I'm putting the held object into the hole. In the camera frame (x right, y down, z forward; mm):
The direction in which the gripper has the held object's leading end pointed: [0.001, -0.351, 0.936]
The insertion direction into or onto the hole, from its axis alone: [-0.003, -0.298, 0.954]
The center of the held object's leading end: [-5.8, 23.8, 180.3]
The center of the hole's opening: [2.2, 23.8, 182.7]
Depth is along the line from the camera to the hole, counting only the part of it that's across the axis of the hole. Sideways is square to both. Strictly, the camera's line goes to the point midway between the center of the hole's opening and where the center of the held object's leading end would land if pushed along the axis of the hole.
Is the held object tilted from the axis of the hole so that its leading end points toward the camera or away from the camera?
Toward
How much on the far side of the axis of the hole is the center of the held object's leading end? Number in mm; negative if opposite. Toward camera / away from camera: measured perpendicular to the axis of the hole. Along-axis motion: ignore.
-0.6
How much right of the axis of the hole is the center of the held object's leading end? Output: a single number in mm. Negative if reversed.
-8.0
